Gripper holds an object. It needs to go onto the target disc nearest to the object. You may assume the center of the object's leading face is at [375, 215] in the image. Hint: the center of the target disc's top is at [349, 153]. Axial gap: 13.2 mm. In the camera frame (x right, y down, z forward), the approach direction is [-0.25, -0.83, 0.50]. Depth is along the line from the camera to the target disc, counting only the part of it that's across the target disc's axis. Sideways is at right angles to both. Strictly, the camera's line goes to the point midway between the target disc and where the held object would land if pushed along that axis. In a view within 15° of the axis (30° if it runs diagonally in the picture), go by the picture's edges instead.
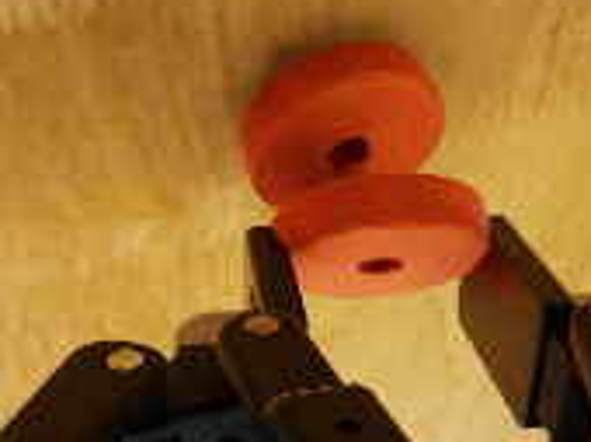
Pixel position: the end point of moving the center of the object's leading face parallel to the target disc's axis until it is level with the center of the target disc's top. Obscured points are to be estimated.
[351, 159]
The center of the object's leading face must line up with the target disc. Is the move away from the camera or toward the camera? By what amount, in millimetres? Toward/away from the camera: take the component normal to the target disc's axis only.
toward, 2 mm
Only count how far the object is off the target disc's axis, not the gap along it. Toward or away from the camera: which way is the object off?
Away from the camera
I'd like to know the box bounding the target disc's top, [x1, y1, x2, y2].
[251, 76, 447, 218]
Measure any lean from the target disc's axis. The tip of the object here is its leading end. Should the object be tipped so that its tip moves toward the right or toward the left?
Its tip should move toward the left.
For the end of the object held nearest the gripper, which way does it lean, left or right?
left
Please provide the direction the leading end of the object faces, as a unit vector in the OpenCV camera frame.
[-0.05, -0.96, 0.29]
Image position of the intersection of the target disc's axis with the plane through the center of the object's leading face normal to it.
[373, 209]
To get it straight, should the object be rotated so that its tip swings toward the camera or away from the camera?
Away from the camera
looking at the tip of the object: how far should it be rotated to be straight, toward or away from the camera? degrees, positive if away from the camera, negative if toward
+9.4°
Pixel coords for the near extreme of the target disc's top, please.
[323, 91]
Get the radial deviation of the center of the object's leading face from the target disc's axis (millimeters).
2 mm
